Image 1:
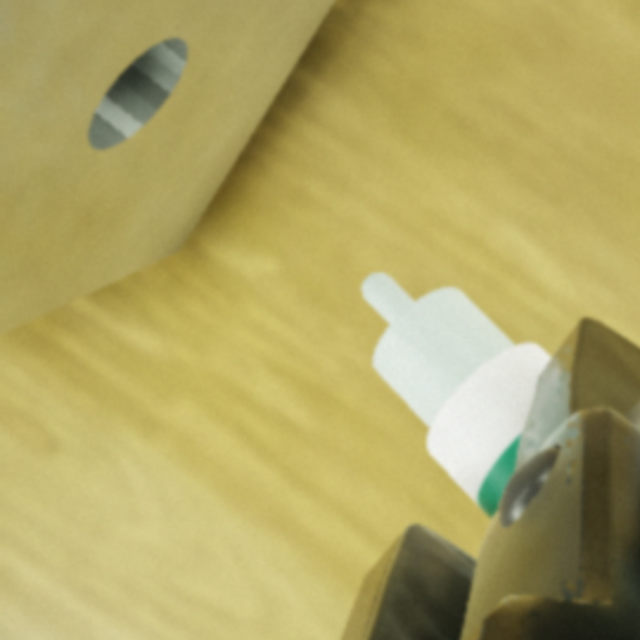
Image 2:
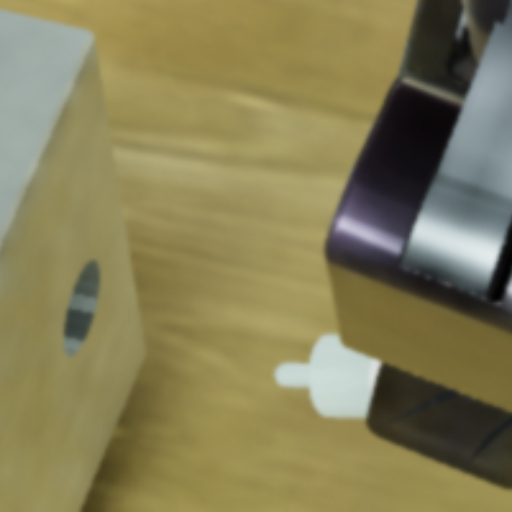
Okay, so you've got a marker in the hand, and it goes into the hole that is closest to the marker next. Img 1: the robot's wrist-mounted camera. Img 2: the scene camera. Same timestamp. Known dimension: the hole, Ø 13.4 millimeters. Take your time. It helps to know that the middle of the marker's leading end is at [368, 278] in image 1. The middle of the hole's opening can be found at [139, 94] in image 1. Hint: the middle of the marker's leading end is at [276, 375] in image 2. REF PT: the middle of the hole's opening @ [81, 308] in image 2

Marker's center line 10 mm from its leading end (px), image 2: [342, 376]
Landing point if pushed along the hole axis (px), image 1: [142, 102]
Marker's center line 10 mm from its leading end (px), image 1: [433, 345]
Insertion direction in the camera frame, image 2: [-0.93, -0.22, 0.31]
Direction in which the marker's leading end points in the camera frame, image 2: [-0.84, 0.03, 0.55]
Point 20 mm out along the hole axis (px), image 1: [302, 221]
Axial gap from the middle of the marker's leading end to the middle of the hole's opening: 28.1 mm
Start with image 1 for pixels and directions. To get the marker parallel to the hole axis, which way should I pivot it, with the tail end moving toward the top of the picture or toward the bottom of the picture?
Up
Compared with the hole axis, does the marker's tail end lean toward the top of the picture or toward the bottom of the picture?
Down
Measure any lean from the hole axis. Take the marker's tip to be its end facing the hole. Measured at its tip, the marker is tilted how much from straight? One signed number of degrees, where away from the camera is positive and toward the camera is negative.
+20°
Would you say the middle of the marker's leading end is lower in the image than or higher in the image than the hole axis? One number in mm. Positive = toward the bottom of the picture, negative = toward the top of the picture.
0.4
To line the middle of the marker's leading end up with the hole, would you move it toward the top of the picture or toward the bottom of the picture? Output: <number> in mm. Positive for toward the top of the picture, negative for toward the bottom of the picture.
0.4
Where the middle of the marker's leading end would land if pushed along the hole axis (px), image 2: [79, 323]
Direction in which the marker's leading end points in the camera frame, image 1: [-0.68, -0.64, 0.35]
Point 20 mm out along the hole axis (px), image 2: [221, 344]
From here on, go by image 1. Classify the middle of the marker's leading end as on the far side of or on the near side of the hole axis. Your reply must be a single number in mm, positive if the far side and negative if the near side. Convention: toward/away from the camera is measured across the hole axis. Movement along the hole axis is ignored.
2.2
